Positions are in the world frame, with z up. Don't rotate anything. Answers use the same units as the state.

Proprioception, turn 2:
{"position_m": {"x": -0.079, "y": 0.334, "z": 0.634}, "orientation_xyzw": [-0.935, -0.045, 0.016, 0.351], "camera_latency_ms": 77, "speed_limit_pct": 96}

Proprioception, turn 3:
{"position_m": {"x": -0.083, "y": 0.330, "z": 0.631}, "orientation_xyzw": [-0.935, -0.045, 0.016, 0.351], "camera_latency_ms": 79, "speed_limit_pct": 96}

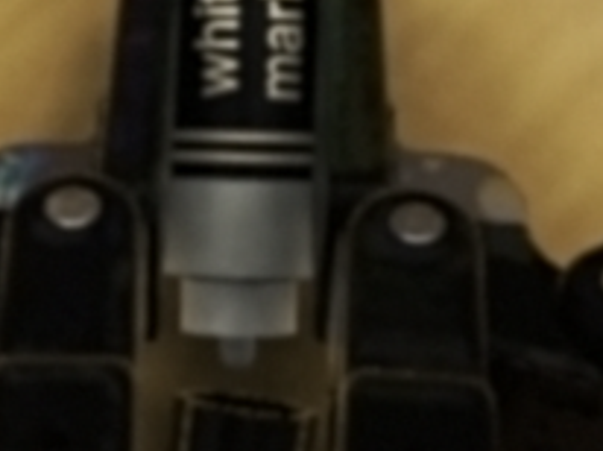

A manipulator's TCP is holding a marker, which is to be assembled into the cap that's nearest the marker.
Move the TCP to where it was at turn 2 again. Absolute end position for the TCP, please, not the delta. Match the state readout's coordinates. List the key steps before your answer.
Now at {"x": -0.083, "y": 0.330, "z": 0.631}
Move by {"x": 0.004, "y": 0.004, "z": 0.003}
x: -0.083 + 0.004 = -0.079
y: 0.330 + 0.004 = 0.334
z: 0.631 + 0.003 = 0.634
Final answer: {"x": -0.079, "y": 0.334, "z": 0.634}

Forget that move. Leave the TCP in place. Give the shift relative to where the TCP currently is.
{"x": 0.000, "y": 0.000, "z": 0.000}
